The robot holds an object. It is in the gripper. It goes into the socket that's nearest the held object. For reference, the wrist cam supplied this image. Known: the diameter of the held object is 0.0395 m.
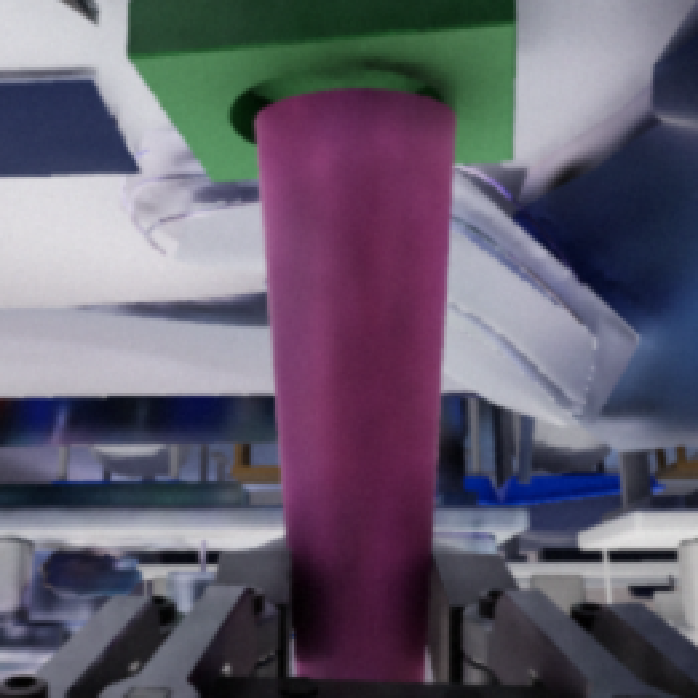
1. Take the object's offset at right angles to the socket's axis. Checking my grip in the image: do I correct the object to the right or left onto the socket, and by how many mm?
Left, 3.4 mm
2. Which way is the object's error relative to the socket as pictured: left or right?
Right
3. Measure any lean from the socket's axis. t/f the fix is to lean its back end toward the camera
true
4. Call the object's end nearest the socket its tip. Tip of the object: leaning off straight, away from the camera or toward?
Toward
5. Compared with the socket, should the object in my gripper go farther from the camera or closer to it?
It should go farther from the camera.
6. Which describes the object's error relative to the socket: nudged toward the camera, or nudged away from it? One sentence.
It's nudged toward the camera.
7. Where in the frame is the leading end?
(355, 122)
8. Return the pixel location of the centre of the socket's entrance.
(337, 117)
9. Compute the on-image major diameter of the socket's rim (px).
218
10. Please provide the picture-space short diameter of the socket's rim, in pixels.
92
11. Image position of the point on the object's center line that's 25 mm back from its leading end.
(355, 246)
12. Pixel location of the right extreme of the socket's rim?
(447, 114)
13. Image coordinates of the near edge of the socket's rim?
(335, 67)
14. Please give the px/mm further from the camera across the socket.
2.1
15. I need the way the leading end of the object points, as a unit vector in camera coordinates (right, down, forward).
[0.01, -0.98, 0.22]
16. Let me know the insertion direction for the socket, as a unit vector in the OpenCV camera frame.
[0.00, -0.95, 0.32]
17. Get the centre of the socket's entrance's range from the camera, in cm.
22.6 cm
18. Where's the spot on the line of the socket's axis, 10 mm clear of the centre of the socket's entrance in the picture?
(338, 163)
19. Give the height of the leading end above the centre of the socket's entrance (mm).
2.8
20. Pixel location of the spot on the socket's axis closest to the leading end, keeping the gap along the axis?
(338, 130)
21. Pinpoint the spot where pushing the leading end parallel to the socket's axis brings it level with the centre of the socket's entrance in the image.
(354, 109)
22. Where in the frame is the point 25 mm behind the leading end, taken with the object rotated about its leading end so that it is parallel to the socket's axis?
(358, 242)
